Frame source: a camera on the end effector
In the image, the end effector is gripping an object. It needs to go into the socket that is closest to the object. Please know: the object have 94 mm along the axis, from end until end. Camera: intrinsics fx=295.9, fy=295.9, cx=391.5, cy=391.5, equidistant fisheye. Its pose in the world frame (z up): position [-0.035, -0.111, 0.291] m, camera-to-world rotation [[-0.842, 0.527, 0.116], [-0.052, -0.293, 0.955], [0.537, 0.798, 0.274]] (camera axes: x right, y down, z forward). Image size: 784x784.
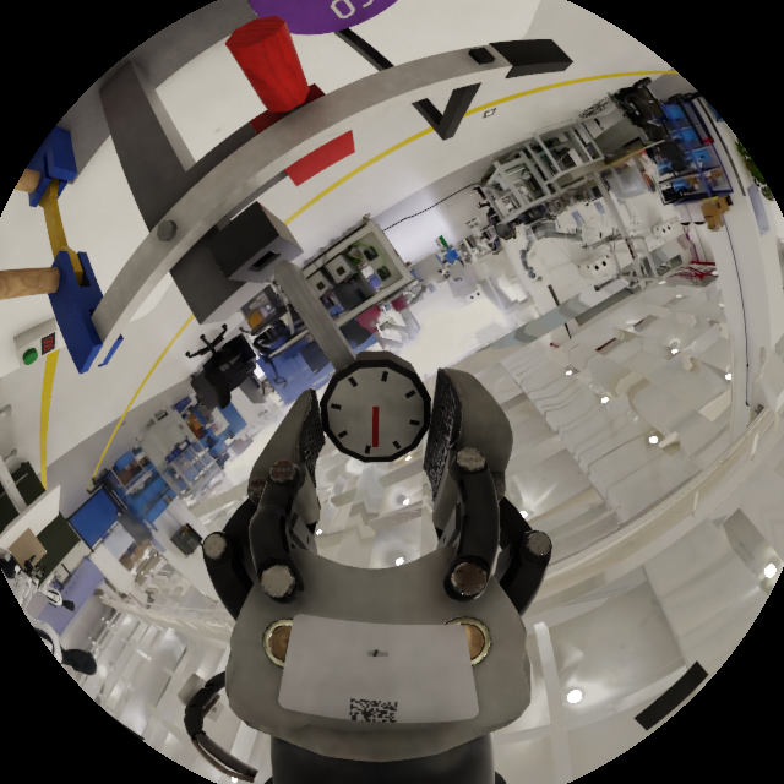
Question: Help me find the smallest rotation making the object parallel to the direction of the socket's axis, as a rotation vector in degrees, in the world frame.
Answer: [0, -1, 0]
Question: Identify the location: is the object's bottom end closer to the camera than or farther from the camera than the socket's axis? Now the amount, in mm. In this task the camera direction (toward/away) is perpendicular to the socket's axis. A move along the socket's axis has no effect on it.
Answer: closer, 9 mm
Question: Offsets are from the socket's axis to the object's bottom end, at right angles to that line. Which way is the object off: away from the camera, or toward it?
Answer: toward
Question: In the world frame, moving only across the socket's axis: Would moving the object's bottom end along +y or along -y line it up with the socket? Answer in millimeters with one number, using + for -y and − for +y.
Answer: -7
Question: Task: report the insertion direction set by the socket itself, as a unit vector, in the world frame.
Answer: [0.00, 0.00, -1.00]
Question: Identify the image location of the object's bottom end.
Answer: (281, 263)
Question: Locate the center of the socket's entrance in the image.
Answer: (264, 261)
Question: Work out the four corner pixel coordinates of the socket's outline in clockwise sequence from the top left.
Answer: (248, 269), (270, 250), (279, 255), (258, 271)
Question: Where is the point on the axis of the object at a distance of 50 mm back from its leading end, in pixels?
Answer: (347, 363)
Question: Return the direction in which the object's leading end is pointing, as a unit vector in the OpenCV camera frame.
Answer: [-0.53, -0.80, -0.28]
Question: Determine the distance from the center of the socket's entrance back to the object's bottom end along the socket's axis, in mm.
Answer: 8 mm
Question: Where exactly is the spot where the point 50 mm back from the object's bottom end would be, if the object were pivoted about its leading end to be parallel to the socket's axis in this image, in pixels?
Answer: (348, 362)
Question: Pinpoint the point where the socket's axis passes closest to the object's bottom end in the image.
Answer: (273, 275)
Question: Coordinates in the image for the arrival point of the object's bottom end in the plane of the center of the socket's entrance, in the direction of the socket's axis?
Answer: (271, 248)
